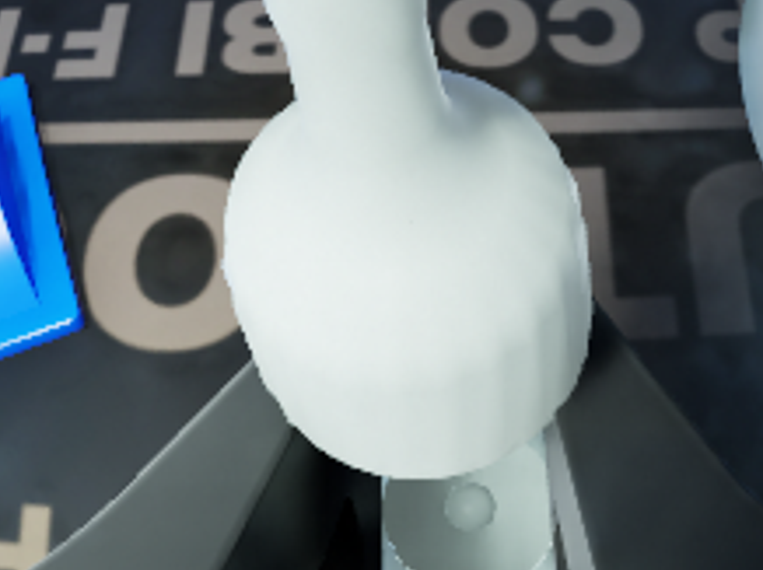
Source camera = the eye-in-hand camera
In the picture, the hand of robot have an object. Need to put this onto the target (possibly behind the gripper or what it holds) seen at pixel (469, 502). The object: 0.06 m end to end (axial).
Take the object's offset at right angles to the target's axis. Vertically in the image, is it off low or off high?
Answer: High
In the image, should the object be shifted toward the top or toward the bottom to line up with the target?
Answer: Toward the bottom
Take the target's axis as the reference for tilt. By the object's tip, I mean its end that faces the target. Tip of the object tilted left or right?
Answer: Right
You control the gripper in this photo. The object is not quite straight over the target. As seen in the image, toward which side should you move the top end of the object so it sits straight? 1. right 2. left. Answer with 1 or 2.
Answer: 1
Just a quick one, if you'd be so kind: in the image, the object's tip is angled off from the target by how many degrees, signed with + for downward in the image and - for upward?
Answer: +4°
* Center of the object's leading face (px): (423, 324)
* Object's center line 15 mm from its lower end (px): (385, 165)
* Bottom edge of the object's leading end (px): (414, 483)
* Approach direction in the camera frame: [-0.04, 0.57, 0.82]
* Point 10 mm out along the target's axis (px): (468, 469)
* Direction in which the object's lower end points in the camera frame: [0.02, 0.63, 0.78]
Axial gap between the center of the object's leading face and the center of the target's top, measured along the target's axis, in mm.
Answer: Hard to tell from nearly end-on: roughly 19 to 30 mm. A look from the side would help.
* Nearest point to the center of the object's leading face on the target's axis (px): (463, 393)
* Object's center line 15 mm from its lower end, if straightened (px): (406, 189)
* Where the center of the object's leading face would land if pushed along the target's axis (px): (441, 452)
